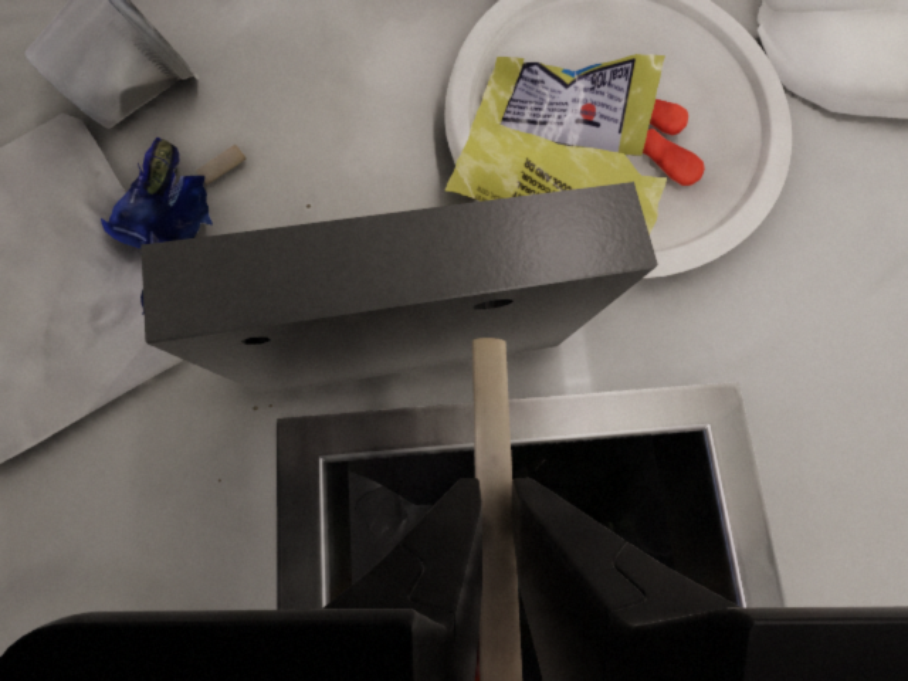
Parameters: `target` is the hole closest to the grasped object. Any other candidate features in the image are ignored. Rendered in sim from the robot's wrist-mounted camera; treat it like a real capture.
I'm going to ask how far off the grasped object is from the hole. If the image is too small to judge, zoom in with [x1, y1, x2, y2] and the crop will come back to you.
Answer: [380, 270, 580, 470]
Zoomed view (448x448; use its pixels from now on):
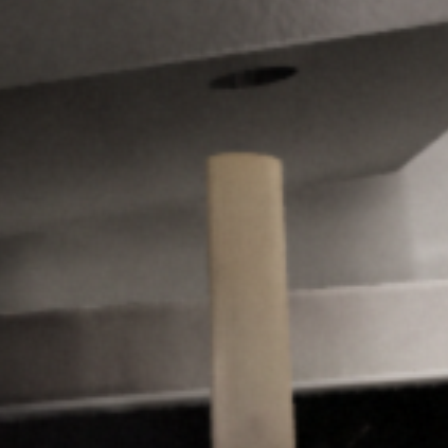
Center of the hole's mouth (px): (252, 78)
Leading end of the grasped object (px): (243, 161)
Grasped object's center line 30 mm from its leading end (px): (253, 442)
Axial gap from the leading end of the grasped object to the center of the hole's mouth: 10.1 mm
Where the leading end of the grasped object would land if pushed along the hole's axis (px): (225, 74)
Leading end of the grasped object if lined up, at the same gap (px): (270, 163)

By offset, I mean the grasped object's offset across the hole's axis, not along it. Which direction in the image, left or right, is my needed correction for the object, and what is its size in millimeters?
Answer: Right, 2.9 mm

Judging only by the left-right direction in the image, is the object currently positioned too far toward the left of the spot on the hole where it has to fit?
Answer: Yes

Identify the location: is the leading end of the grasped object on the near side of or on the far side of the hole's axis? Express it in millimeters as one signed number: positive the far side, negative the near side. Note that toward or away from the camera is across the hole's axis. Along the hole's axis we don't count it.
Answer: -4.0

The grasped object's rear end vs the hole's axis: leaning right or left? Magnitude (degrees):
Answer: Left, 8.6°

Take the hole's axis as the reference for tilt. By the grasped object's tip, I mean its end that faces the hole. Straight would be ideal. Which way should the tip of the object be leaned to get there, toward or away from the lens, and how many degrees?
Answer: Toward the lens, 9.6°
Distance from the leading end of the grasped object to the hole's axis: 4.9 mm
